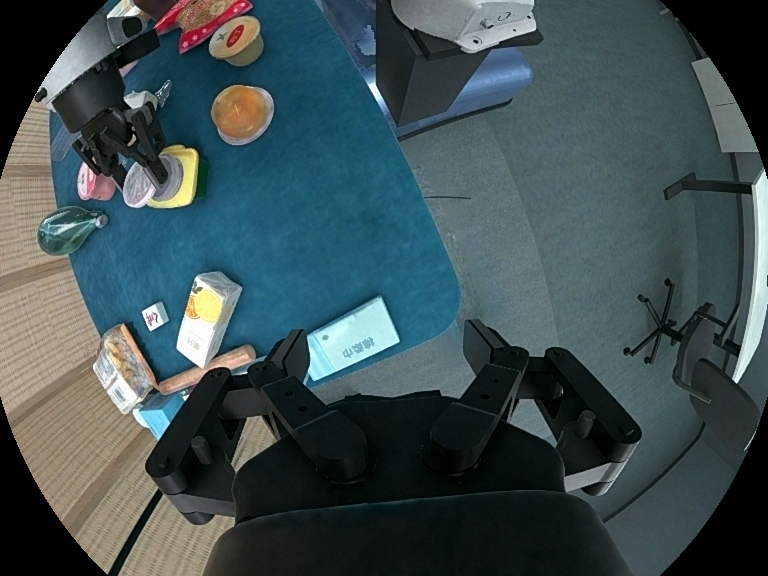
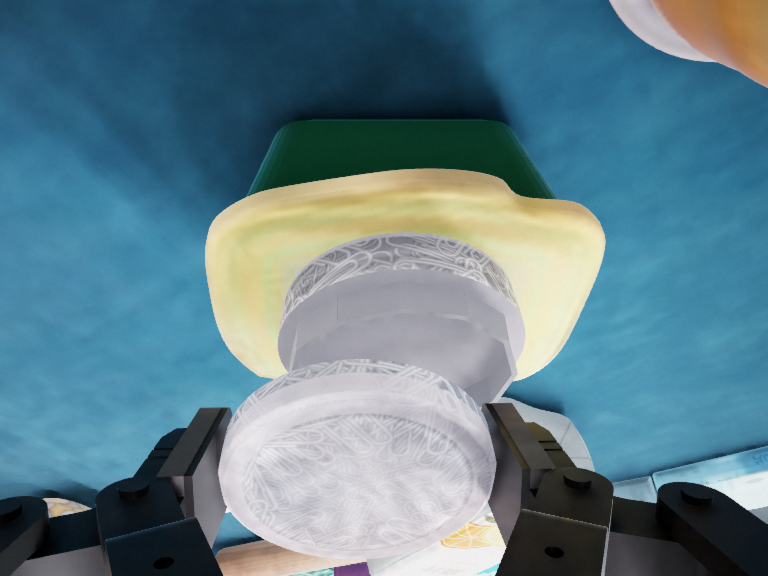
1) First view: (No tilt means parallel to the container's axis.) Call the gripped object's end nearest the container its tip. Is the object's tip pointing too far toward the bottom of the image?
Yes
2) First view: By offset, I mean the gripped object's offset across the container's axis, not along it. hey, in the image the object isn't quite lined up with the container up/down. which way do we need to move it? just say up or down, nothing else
up
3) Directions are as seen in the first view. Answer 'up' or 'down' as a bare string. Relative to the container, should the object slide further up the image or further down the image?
up
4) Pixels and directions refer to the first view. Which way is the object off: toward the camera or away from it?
Away from the camera, 10 mm.
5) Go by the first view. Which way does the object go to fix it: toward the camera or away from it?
Toward the camera, 10 mm.
